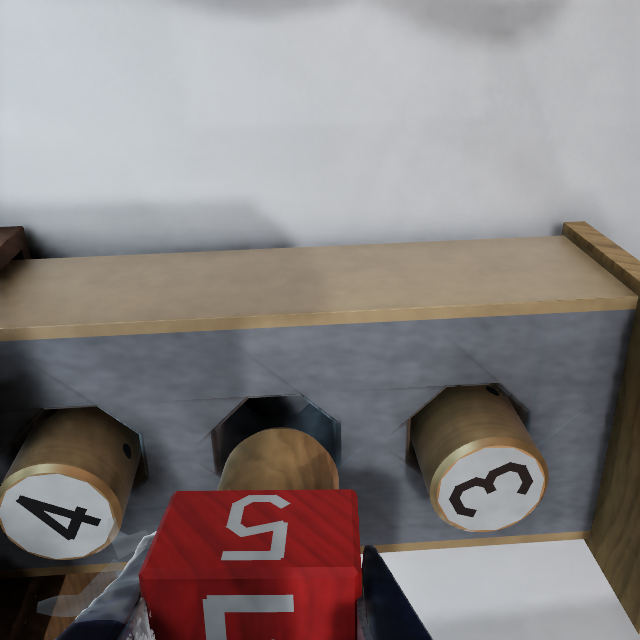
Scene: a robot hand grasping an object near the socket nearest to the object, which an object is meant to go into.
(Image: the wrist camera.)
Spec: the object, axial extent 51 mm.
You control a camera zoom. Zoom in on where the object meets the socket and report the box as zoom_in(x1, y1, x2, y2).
zoom_in(90, 280, 450, 640)
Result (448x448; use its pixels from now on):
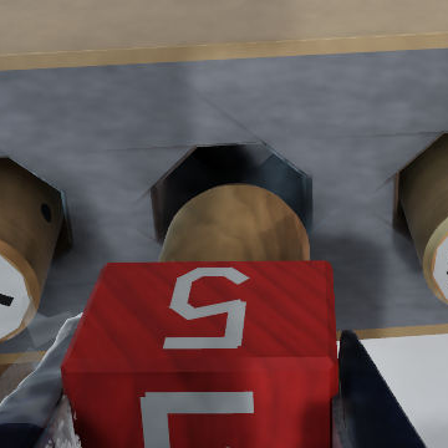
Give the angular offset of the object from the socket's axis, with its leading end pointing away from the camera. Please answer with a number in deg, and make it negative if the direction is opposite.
8.2
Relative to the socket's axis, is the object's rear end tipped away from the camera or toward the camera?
toward
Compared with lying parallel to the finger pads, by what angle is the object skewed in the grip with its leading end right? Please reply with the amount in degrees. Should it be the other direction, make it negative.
0.6
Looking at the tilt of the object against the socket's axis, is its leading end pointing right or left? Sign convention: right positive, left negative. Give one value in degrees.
5.1
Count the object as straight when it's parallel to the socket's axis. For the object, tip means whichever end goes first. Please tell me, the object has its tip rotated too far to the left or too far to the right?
Too far to the right.
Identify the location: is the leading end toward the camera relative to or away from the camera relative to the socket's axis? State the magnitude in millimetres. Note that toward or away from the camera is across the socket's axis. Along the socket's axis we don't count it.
toward, 2.2 mm
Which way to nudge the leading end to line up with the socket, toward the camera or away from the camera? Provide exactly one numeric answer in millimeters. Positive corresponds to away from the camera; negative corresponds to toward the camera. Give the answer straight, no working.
2.2
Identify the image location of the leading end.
(239, 238)
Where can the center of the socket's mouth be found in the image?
(233, 211)
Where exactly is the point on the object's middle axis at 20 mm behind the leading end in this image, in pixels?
(228, 309)
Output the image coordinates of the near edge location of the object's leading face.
(238, 180)
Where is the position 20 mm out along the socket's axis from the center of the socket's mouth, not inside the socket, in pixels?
(234, 287)
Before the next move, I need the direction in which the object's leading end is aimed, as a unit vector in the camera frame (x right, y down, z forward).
[0.02, -0.30, 0.95]
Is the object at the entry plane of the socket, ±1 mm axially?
no
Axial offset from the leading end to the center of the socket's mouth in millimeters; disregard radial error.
10.6 mm
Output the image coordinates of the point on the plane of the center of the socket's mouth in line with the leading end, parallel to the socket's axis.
(238, 201)
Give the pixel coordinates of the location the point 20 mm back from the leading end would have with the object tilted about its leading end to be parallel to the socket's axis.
(241, 325)
